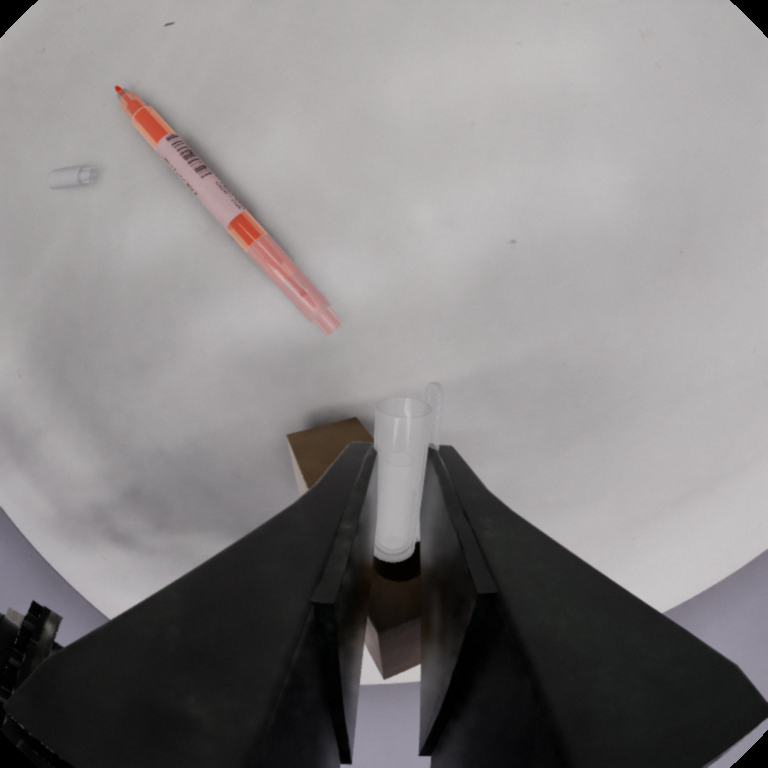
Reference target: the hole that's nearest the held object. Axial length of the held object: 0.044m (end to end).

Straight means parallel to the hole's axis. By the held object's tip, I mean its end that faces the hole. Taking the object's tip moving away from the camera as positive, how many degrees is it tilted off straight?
-8°

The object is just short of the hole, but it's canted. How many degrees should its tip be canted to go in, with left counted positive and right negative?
-5°

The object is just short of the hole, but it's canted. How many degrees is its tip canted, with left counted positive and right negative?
+5°

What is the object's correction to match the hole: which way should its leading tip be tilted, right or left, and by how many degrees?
Right, 5 degrees

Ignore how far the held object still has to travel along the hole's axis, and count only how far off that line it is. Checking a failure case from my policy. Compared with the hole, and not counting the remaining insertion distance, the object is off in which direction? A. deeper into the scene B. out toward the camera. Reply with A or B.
A

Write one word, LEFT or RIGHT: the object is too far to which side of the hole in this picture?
LEFT

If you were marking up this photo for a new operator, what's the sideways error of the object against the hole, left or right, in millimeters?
Left, 2 mm
